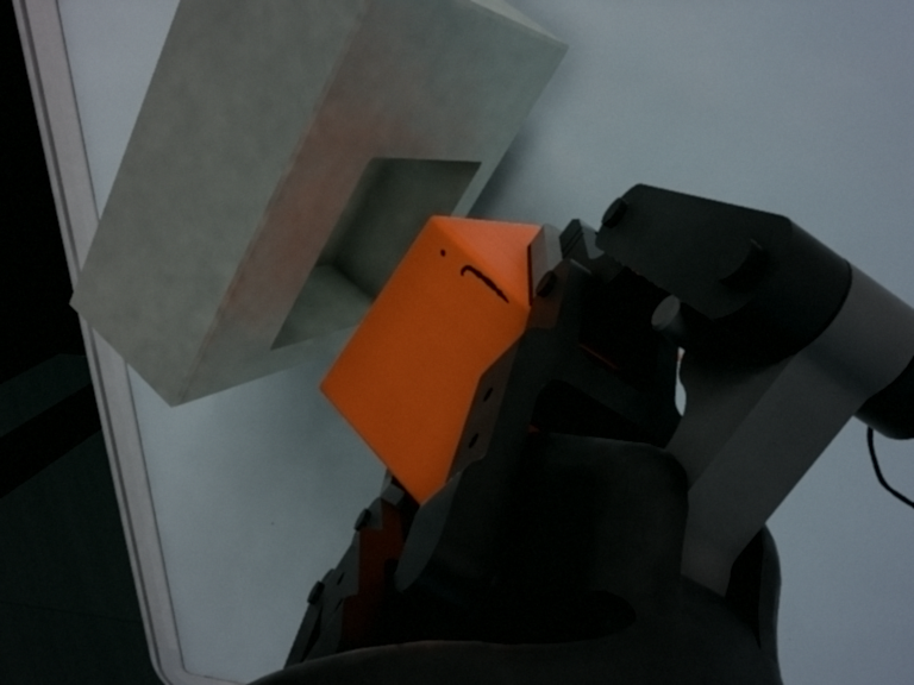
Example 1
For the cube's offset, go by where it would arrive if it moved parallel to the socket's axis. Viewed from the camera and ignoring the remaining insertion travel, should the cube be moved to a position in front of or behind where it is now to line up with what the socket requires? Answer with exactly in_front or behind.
in_front

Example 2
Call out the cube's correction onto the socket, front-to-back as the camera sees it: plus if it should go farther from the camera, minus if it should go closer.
-8 mm

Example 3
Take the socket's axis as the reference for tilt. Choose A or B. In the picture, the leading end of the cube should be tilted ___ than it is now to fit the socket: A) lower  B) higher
A

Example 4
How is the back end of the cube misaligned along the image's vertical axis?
Tilted down

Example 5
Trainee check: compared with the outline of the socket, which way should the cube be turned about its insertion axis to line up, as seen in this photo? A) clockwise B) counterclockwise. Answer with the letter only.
B

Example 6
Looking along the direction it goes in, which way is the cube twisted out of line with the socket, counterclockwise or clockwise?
It's twisted 2.0° clockwise out of line.

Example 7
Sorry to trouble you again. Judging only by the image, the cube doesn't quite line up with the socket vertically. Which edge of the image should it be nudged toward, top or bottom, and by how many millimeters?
Top, 1 mm

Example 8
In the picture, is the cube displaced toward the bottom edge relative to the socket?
Yes

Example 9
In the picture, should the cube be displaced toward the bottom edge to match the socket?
No

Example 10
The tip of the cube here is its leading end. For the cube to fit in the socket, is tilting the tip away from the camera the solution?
No

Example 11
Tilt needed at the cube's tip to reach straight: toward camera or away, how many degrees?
Toward, 5.1°

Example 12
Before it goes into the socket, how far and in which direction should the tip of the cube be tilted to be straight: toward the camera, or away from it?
5.1° toward the camera
